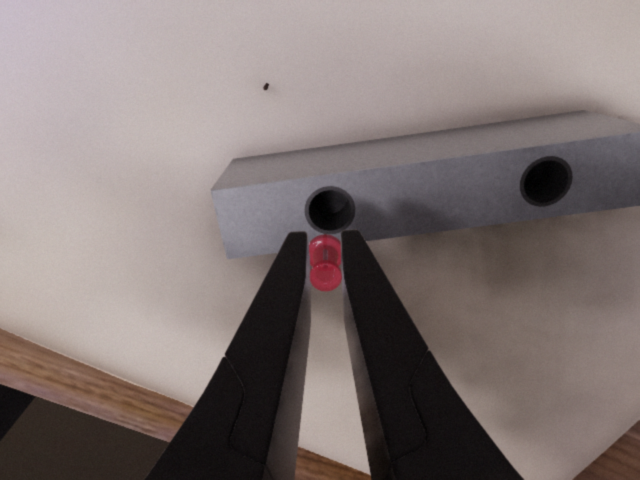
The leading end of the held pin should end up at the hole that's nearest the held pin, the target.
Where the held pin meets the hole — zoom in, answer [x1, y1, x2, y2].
[250, 150, 400, 300]
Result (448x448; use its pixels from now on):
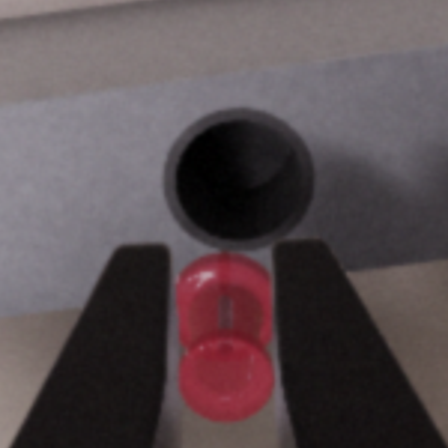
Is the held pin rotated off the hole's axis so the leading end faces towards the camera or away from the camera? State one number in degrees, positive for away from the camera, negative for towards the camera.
-1
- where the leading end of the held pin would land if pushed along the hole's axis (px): [220, 189]
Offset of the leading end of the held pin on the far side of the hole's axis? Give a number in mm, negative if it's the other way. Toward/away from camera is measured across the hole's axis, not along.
0.7
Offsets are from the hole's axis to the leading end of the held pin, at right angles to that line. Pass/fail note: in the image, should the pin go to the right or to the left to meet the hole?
To the right
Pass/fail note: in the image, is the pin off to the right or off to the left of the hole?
Off to the left
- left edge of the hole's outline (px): [175, 185]
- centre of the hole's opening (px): [239, 181]
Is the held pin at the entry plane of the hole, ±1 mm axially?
no
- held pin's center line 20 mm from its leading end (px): [225, 352]
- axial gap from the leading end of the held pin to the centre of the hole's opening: 14.7 mm
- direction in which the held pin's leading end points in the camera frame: [0.00, -0.40, 0.92]
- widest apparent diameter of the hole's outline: 128 px
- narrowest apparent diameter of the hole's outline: 120 px
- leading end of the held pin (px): [223, 246]
